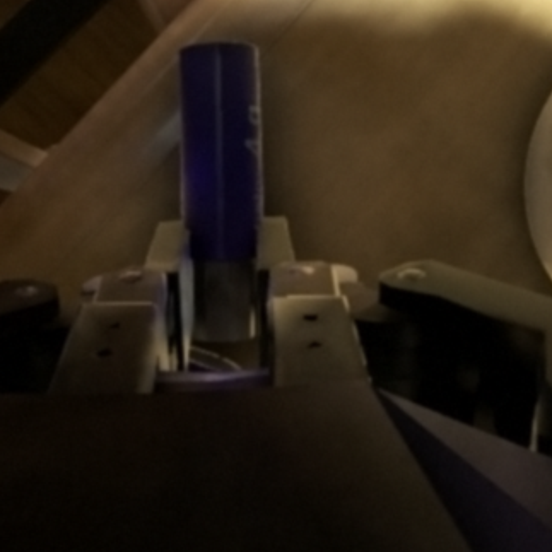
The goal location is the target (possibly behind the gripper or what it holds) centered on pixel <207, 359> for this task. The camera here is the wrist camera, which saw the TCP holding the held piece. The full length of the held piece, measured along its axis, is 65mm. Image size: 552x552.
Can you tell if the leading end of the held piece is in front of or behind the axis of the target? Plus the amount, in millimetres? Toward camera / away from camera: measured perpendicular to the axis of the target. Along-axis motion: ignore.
In front, 5.6 mm
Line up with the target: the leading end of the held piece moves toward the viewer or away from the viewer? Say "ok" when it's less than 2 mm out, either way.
Away
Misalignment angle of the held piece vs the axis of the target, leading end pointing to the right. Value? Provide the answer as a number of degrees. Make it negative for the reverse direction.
21
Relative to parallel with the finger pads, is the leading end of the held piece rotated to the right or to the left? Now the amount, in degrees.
Left, 2 degrees
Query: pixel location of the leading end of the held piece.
(224, 337)
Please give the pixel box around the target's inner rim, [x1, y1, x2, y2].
[175, 347, 237, 372]
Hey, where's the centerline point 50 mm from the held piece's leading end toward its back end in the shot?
(221, 114)
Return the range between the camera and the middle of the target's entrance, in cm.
19.1 cm
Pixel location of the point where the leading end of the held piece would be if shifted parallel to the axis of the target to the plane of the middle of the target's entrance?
(212, 366)
